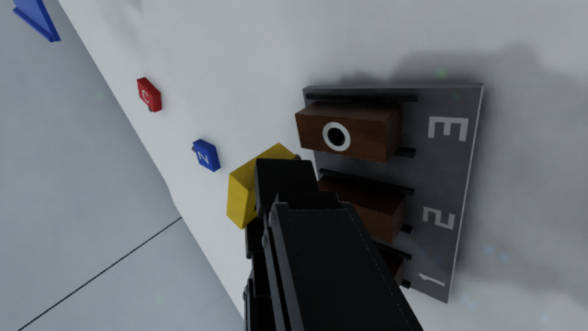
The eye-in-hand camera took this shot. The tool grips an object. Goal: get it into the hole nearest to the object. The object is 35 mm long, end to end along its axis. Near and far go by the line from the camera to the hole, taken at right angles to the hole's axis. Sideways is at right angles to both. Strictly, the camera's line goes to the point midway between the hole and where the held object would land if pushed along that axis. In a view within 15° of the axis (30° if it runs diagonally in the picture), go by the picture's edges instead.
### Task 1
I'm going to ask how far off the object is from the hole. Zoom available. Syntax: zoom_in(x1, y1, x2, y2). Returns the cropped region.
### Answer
zoom_in(280, 110, 380, 210)
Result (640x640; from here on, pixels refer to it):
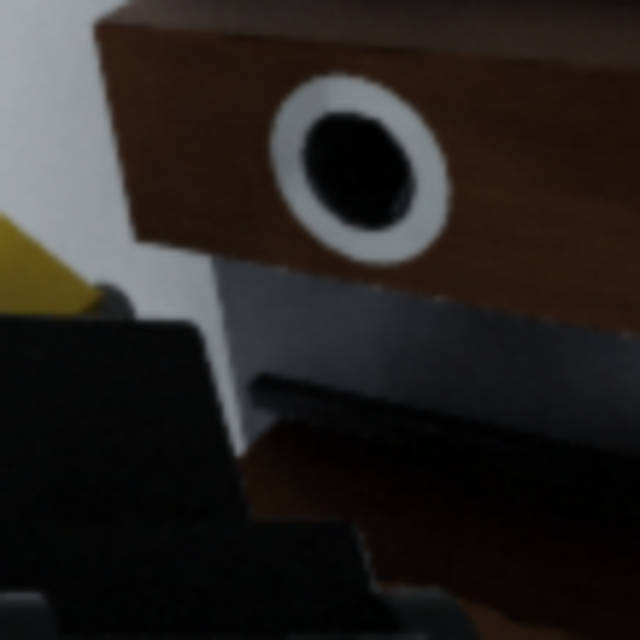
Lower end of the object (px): x=113, y=310
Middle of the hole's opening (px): x=357, y=171
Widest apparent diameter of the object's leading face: 78 px
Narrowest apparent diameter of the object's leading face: 49 px
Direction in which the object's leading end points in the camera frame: [0.63, -0.47, 0.62]
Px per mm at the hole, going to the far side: 11.2
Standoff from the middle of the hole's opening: 16.5 mm
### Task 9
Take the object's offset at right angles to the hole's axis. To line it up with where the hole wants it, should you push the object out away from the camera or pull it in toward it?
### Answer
Pull in
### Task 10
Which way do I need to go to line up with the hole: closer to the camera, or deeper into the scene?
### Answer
Closer to the camera.
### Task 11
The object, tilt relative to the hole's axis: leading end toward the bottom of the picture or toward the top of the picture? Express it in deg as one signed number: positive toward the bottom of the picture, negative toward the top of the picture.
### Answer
1
